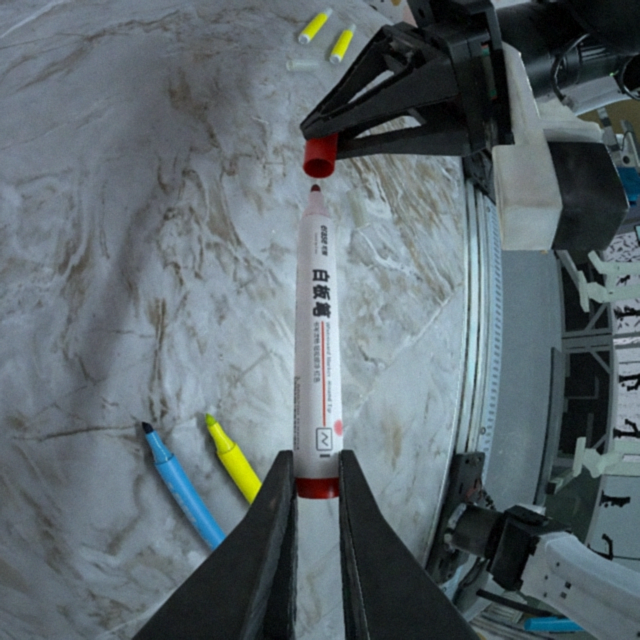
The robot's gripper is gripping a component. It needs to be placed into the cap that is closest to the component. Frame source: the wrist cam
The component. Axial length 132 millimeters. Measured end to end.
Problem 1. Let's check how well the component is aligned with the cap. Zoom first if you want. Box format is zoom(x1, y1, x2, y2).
zoom(290, 130, 390, 230)
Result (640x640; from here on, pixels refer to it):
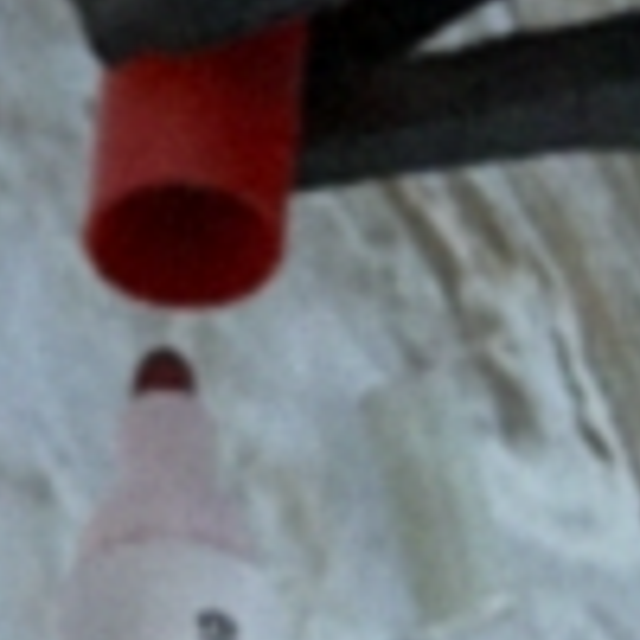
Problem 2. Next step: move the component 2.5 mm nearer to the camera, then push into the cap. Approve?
Not yet. Swing the component's back end 4 degrees to the left and 7 degrees further from the camera, pivoting on its leading end. Then make that move, and push it straight in.
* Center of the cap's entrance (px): (183, 245)
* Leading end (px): (163, 353)
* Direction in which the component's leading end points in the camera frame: [-0.01, -0.92, 0.39]
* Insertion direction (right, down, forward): [0.06, -0.95, 0.29]
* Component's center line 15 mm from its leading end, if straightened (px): (149, 507)
